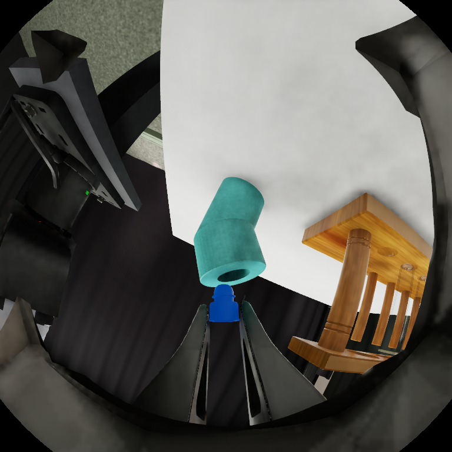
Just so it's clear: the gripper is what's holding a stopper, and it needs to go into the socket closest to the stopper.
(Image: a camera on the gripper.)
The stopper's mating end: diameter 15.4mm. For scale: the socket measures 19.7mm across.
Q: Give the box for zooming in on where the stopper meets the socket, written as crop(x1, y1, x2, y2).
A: crop(160, 250, 260, 350)
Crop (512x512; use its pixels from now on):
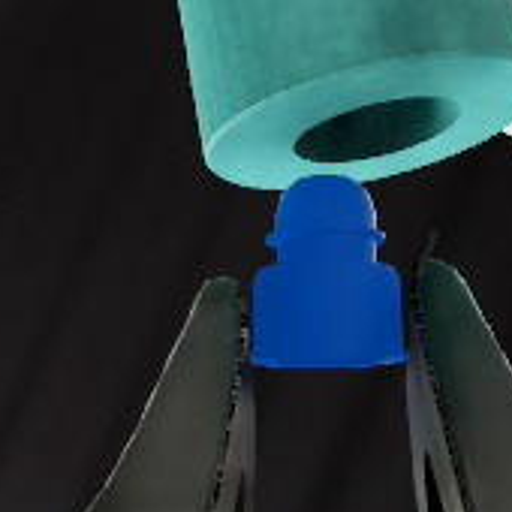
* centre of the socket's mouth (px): (377,132)
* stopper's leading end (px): (324,182)
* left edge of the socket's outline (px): (293,151)
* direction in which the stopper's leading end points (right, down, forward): [-0.02, -0.85, 0.53]
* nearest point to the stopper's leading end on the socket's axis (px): (388,174)
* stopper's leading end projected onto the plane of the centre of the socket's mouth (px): (314,138)
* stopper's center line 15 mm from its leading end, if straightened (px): (354,312)
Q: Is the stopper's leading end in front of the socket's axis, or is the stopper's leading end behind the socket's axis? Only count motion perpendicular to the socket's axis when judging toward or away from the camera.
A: in front
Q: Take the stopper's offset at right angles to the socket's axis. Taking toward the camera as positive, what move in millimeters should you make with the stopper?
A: -3 mm
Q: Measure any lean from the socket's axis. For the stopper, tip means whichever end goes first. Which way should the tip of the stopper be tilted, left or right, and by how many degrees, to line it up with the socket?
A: Left, 11 degrees
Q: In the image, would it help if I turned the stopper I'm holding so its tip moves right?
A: No
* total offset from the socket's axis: 8 mm
